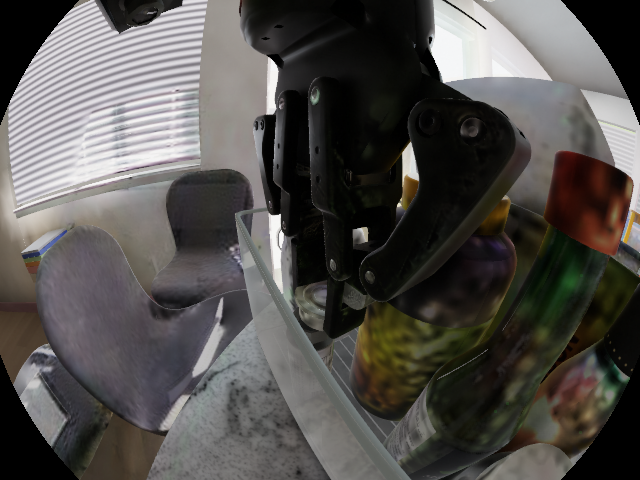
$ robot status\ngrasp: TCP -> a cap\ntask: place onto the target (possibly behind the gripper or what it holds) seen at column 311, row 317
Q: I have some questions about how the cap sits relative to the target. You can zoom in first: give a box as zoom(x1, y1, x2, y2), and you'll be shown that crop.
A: zoom(230, 250, 360, 380)
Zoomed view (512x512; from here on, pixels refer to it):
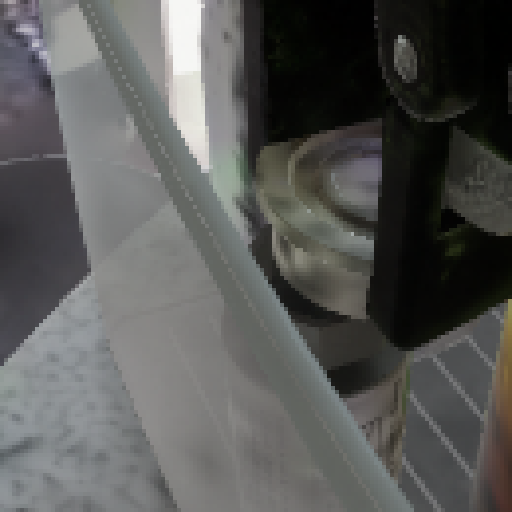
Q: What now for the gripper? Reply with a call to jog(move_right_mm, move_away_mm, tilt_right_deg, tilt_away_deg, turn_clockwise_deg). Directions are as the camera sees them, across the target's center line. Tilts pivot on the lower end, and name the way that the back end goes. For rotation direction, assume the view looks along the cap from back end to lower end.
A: jog(-7.4, -0.8, -7, -3, 0)
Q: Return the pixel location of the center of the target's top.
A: [320, 266]
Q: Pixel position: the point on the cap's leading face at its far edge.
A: [372, 193]
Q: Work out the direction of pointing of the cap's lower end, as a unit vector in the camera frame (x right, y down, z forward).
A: [-0.15, 0.92, 0.37]
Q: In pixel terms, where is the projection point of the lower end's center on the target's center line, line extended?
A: [320, 255]
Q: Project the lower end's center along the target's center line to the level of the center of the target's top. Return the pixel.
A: [373, 264]
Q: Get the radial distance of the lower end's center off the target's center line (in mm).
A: 7 mm
